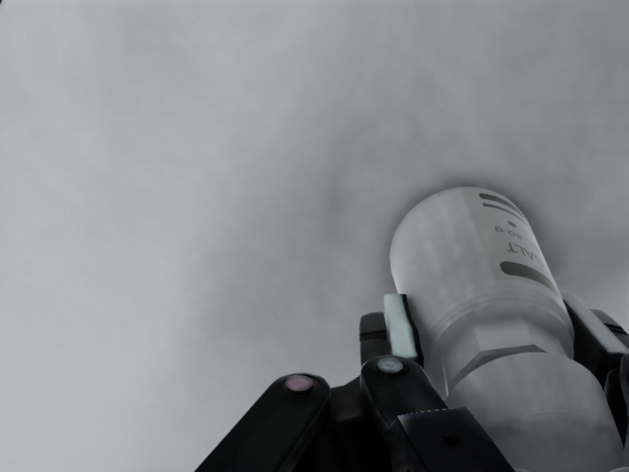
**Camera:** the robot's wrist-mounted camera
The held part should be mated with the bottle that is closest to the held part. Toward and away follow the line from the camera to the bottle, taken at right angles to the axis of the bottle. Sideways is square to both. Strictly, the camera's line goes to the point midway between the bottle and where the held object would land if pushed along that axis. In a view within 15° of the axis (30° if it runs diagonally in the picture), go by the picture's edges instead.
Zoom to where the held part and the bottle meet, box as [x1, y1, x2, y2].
[319, 162, 629, 472]
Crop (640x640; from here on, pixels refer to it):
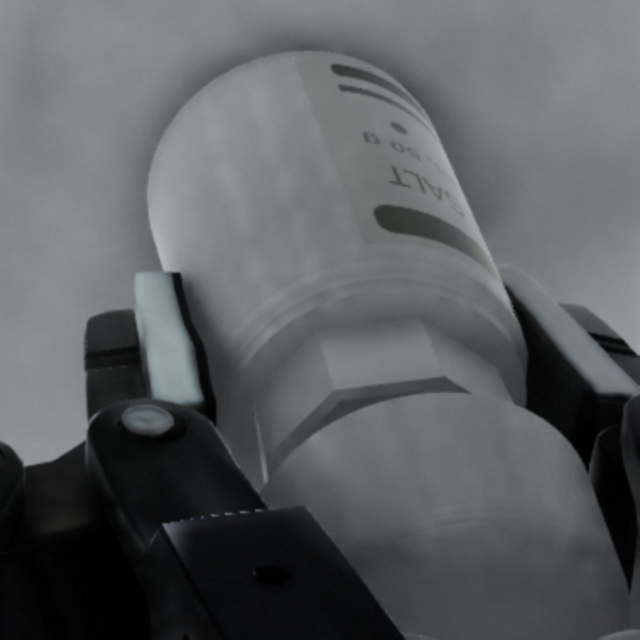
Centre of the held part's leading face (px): (417, 535)
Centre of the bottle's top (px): (397, 483)
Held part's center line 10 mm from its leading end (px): (448, 614)
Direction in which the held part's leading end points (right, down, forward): [0.03, -0.44, 0.90]
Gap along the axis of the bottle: 10.0 mm
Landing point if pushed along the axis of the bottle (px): (393, 465)
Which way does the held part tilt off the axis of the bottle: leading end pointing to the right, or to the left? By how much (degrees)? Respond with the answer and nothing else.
Left, 2°
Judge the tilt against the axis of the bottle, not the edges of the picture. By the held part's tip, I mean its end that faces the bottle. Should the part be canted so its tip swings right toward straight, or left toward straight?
Right
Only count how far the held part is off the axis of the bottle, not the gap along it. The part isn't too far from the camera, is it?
No, it isn't.
